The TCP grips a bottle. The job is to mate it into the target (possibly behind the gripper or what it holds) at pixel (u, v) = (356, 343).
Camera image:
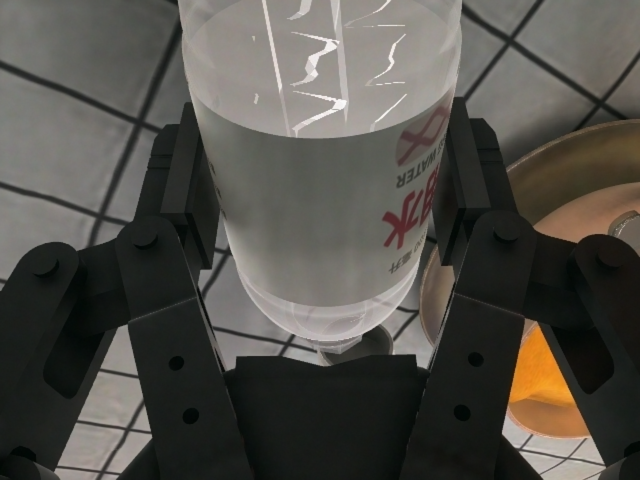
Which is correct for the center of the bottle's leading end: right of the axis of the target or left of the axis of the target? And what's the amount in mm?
Left, 8.9 mm

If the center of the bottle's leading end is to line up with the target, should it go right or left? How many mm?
Right, 8.9 mm

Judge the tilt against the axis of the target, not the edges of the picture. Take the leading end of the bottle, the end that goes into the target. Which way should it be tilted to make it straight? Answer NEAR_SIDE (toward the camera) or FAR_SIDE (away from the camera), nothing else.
NEAR_SIDE

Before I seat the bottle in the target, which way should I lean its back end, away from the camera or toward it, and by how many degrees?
Away from the camera, by 13 degrees.

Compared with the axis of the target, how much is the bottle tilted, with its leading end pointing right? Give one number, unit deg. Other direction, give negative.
0

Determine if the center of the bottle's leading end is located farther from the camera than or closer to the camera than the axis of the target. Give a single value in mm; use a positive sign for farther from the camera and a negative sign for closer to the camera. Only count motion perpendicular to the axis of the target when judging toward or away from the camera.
-0.7

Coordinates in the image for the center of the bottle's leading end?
(332, 324)

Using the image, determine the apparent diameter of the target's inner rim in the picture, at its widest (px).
68 px

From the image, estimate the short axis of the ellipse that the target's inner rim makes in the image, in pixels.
52 px

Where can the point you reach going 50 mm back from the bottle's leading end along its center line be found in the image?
(330, 239)

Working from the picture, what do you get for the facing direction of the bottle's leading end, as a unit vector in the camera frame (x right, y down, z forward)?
[0.03, 0.63, 0.78]

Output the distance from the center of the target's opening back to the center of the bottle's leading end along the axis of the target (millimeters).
11.1 mm

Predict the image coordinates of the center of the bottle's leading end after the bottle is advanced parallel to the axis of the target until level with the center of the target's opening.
(332, 344)
